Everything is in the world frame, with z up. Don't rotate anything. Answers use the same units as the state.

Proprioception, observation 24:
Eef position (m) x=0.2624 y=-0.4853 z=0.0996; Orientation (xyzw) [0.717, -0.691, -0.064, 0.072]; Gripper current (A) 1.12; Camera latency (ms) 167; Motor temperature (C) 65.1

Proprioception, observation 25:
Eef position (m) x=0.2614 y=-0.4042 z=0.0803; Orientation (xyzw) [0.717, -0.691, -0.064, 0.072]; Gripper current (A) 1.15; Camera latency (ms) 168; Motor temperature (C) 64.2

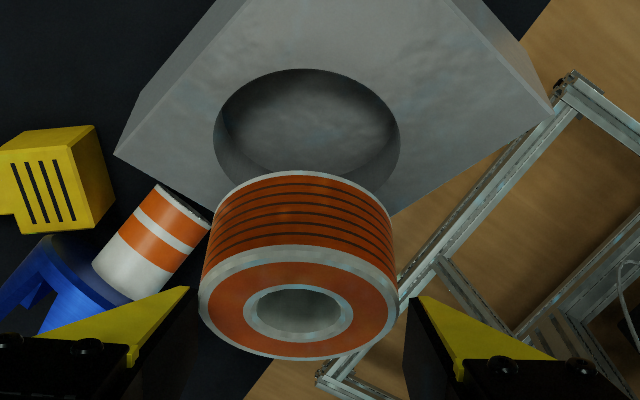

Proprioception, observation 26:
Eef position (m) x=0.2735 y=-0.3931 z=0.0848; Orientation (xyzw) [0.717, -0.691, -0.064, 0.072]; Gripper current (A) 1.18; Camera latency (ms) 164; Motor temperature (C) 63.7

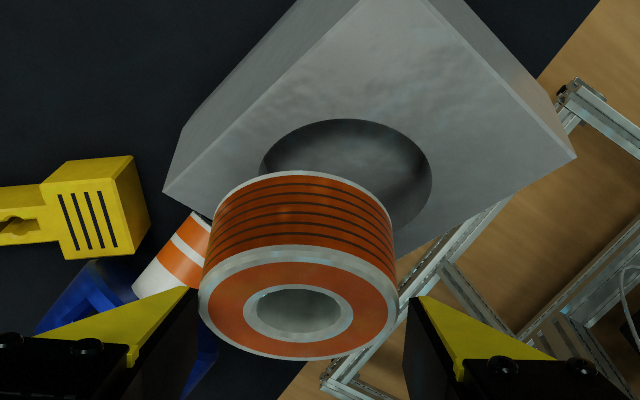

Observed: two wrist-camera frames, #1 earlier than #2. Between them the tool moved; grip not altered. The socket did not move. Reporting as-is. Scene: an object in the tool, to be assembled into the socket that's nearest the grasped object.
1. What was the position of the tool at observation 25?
x=0.2614 y=-0.4042 z=0.0803

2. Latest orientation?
[0.717, -0.691, -0.064, 0.072]

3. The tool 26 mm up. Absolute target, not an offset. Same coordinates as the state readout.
x=0.2735 y=-0.3931 z=0.1108
